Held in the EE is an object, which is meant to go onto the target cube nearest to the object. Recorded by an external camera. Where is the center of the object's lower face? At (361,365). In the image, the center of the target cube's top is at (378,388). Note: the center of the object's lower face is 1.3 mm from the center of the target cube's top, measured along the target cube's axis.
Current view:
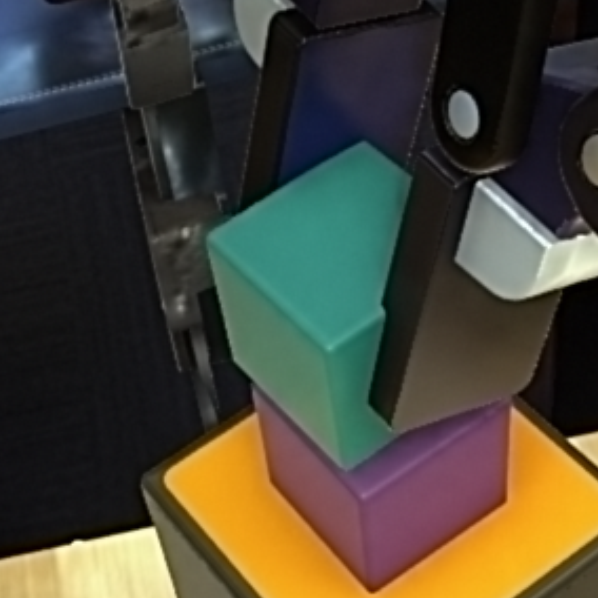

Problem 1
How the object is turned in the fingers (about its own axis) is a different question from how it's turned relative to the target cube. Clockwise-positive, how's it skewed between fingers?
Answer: -6°
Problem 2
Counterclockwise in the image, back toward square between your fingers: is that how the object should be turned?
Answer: No
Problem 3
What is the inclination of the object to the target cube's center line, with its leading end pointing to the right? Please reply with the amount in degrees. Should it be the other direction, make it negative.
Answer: 1
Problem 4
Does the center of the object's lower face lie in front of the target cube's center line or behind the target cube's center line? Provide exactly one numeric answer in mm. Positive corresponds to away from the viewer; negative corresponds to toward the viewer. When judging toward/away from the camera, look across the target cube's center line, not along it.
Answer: 3.2
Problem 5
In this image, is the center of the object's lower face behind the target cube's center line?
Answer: yes
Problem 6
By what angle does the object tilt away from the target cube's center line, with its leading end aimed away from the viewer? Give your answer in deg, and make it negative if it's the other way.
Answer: 0
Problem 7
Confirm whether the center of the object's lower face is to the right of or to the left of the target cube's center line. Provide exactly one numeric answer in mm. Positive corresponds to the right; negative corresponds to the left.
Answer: -2.0
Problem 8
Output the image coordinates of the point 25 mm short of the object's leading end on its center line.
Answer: (345,237)
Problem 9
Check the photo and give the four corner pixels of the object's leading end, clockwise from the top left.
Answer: (231,360), (374,265), (497,369), (346,475)
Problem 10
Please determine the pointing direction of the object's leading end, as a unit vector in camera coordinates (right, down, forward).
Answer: [0.17, 0.61, 0.77]
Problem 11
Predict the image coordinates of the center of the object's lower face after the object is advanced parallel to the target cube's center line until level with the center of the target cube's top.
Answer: (361,370)
